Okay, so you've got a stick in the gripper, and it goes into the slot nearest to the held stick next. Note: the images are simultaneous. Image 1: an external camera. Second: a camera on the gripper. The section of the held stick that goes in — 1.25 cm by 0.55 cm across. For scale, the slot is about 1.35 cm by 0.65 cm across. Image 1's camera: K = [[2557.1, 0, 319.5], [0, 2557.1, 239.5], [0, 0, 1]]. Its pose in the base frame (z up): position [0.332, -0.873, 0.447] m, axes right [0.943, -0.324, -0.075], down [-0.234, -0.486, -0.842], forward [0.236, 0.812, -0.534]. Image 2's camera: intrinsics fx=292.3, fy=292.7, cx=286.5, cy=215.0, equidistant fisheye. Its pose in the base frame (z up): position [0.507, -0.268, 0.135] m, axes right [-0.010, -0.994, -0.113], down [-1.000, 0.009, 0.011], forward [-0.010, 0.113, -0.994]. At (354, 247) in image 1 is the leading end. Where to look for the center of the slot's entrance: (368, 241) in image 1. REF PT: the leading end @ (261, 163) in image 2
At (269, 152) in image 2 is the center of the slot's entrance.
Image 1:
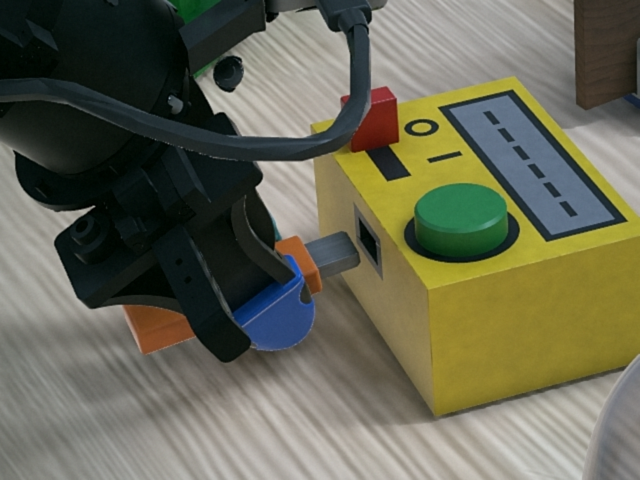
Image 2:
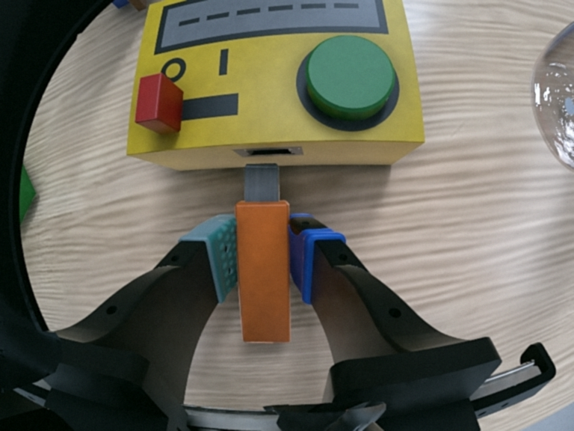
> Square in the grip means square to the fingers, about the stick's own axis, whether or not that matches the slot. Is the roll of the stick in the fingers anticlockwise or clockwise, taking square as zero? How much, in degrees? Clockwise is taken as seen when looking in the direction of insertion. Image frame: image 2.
Anticlockwise, 2°
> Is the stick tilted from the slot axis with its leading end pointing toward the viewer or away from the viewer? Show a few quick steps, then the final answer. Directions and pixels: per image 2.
If it were straight, the stick would be seen about 80° from end-on
It's seen about 88° from end-on
Its back end leans 88 - 80 = 8° away from the viewer, so its leading end points toward the viewer
=> Toward
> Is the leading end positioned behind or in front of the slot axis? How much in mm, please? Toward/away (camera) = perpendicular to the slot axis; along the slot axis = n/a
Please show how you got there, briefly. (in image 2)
Image 2: leading end at (261, 163), slot at (269, 152)
Image 1: leading end at (354, 247), slot at (368, 241)
Let g be the gap along the axis, d the offset away from image 2's camera, and s the offset to the right in image 2
s ≈ -2.8 mm
In image 2 it looks 4.3 mm out along the axis: 0.98 g + 0.21 d = 4.3
In image 1 it looks 0.7 mm across the axis (down is positive): 0.72 d + 0.7 s = 0.7
Solving: g = 3.6 mm, d = 3.7 mm
=> Behind, 3.7 mm
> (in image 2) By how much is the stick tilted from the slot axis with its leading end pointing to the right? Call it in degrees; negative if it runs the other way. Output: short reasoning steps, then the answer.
Leading end at (261, 163)
50 mm back along its center line: (265, 291)
If it were straight, that would be at (263, 297)
The difference has a component of 1.4 px to the right
At about 2.58 px/mm, that's 1.4 / 2.58 = 0.5 mm
Its back end leans asin(0.5 / 50) = 1° that way, so its leading end points to the left
=> -1
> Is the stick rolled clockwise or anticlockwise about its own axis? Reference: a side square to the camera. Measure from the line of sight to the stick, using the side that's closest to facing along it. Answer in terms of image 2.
Anticlockwise
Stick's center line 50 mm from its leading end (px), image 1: (199, 302)
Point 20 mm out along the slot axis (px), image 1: (305, 256)
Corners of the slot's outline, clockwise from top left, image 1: (359, 218), (375, 242), (377, 263), (360, 240)
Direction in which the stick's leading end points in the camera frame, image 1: [0.93, -0.33, 0.16]
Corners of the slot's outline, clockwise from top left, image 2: (247, 150), (288, 149), (290, 153), (252, 155)
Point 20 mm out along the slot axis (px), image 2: (269, 207)
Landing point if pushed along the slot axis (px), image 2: (261, 154)
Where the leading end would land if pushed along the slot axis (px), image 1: (365, 244)
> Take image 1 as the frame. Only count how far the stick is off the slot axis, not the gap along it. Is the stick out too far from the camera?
Yes
